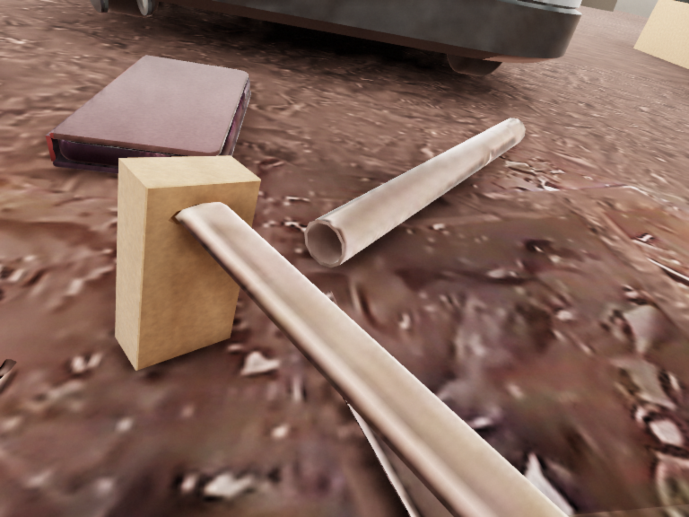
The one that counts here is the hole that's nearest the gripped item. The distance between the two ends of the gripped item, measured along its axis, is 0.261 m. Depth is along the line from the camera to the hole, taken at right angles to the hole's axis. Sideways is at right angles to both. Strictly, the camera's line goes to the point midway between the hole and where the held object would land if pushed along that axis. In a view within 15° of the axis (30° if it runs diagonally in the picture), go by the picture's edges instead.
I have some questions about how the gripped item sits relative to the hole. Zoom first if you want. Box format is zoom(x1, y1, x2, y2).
zoom(130, 120, 320, 310)
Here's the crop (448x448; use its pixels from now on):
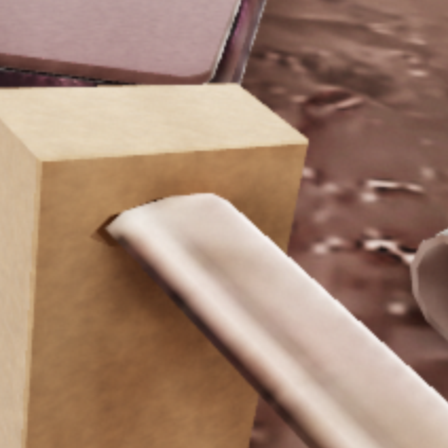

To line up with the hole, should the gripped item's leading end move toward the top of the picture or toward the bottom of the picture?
down

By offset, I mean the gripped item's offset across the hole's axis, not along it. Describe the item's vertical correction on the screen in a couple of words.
Move it down

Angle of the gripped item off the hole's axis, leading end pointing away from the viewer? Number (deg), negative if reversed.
1
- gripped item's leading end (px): [168, 214]
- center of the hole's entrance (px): [157, 219]
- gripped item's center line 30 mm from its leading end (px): [324, 368]
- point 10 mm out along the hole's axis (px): [204, 266]
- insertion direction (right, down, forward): [-0.66, -0.53, 0.53]
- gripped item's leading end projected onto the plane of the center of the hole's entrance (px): [165, 210]
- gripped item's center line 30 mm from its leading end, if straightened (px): [327, 369]
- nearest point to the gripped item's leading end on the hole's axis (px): [161, 223]
